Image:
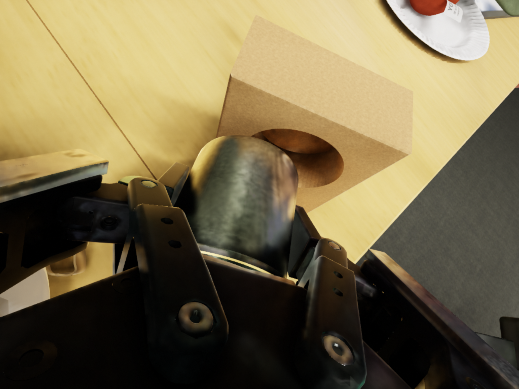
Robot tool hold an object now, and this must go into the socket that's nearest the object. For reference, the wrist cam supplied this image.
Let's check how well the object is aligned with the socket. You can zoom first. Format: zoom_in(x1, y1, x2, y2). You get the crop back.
zoom_in(60, 10, 380, 330)
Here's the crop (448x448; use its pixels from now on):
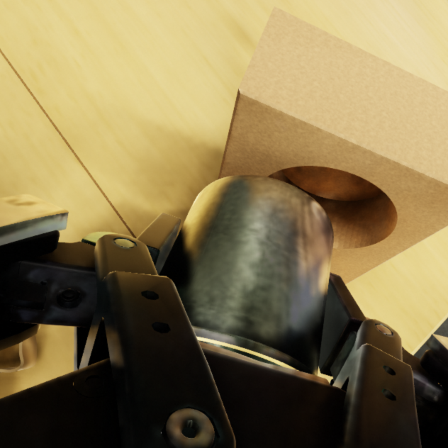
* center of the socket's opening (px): [323, 214]
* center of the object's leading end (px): [264, 224]
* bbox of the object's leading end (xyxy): [197, 171, 333, 262]
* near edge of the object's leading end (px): [272, 174]
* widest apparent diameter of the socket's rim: 143 px
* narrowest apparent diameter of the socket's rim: 79 px
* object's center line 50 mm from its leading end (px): [229, 342]
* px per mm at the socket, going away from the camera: 1.3
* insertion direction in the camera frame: [0.26, -0.88, 0.39]
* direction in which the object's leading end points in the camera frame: [0.20, -0.82, 0.53]
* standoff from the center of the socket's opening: 13.4 mm
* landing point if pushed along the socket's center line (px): [272, 197]

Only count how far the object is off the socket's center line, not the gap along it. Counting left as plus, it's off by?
22.4 mm

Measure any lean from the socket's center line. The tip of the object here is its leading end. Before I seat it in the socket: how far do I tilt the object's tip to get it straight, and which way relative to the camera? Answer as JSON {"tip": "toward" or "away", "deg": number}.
{"tip": "toward", "deg": 9}

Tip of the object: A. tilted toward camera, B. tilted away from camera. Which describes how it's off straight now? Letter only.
B

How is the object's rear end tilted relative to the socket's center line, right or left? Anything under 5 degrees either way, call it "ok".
ok

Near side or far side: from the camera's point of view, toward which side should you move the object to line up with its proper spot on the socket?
Far side

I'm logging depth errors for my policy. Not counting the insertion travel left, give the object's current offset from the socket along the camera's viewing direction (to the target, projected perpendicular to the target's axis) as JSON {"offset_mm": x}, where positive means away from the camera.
{"offset_mm": -1.7}
